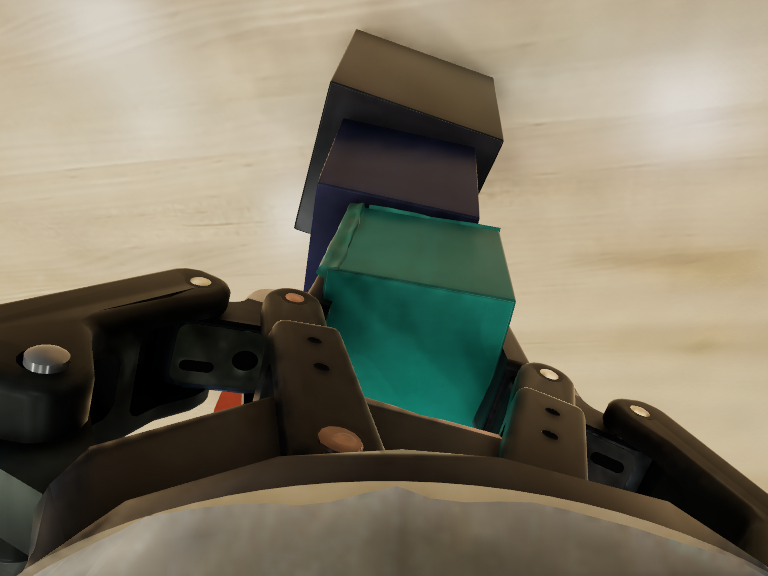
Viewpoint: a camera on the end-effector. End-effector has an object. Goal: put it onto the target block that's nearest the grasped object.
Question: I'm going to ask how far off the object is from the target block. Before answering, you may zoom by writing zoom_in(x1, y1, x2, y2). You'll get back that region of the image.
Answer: zoom_in(230, 110, 690, 570)
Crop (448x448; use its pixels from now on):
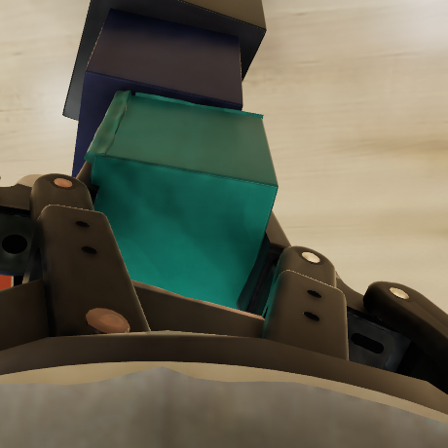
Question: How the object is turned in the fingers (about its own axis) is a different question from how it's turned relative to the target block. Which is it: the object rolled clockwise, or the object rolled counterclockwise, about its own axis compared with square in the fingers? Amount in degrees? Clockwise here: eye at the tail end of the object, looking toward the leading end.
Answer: 7.3° counterclockwise
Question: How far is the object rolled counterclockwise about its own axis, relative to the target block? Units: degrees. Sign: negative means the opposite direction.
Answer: 3.4
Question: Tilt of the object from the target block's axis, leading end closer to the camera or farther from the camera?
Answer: farther
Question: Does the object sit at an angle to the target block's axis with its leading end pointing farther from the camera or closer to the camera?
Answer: farther
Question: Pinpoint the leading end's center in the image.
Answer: (177, 166)
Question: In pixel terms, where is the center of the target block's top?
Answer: (149, 152)
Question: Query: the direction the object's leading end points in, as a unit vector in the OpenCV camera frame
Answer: [0.09, -0.45, 0.89]
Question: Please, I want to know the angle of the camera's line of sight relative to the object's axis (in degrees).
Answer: 26.3
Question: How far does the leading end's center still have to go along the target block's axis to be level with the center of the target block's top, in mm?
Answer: 5.3 mm
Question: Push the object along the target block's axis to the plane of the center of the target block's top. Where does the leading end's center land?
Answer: (178, 156)
